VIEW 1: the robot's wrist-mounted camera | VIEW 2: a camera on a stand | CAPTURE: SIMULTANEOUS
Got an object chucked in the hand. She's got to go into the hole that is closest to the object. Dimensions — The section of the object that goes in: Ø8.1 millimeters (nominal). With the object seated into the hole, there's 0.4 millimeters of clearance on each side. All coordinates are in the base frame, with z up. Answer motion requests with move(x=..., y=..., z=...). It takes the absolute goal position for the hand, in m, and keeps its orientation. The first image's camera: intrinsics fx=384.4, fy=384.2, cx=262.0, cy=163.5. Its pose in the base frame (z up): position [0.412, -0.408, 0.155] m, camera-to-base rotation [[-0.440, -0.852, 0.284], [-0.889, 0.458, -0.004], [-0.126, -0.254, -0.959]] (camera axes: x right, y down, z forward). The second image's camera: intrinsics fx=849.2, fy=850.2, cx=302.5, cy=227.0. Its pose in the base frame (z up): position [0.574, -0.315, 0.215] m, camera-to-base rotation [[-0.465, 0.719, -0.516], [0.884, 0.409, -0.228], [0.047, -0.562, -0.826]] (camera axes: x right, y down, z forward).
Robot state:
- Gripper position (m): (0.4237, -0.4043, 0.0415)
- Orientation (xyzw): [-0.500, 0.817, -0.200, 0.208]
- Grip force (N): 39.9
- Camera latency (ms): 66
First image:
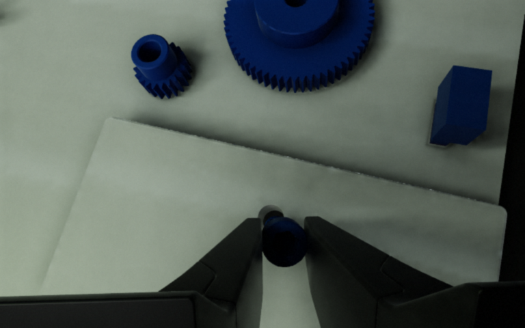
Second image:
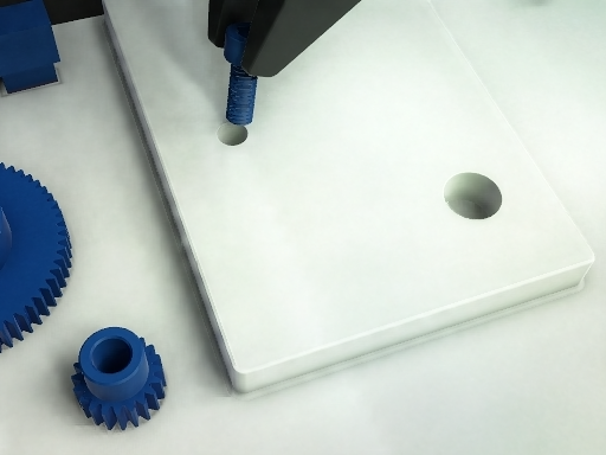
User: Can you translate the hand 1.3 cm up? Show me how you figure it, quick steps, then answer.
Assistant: Now at (0.4237, -0.4043, 0.0415)
Move by (0.0000, 0.0000, 0.0130)
x: 0.4237 + 0.0000 = 0.4237
y: -0.4043 + 0.0000 = -0.4043
z: 0.0415 + 0.0130 = 0.0545
Final answer: move(x=0.4237, y=-0.4043, z=0.0545)

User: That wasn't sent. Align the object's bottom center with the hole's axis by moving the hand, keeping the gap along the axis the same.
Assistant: move(x=0.4279, y=-0.4042, z=0.0415)
